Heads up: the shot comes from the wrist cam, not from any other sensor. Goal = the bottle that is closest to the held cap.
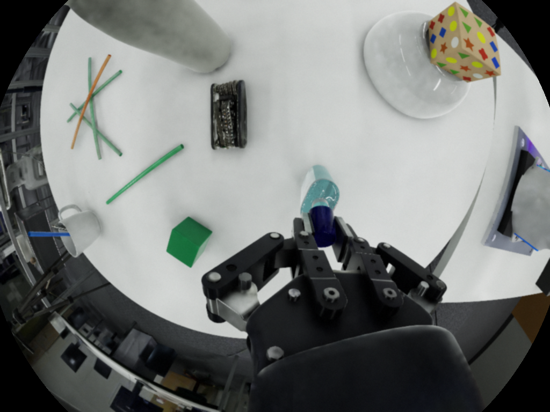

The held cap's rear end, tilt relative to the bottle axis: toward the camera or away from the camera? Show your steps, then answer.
If it were straight, the held cap would be seen about 23° from end-on
It's seen about 51° from end-on
Its rear end leans 51 - 23 = 28° away from the camera, so its leading end points toward the camera
=> away
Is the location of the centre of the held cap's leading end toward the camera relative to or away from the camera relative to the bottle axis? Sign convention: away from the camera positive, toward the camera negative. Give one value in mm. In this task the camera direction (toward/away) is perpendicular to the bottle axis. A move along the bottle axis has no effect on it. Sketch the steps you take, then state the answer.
Leading end at (320, 213), bottle at (319, 205)
Gap along the axis ≈ 14.8 mm
Pushed straight on, it lands at (319, 207)
Its miss has a component of 2.0 px away from the camera
Scale that way ≈ 1.01 px/mm
Offset = 2.0 / 1.01 = 2.0 mm
=> +2.0
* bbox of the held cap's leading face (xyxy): [308, 205, 333, 221]
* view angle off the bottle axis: 21°
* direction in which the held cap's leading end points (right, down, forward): [0.12, -0.75, 0.65]
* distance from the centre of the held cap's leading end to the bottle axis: 2.0 mm
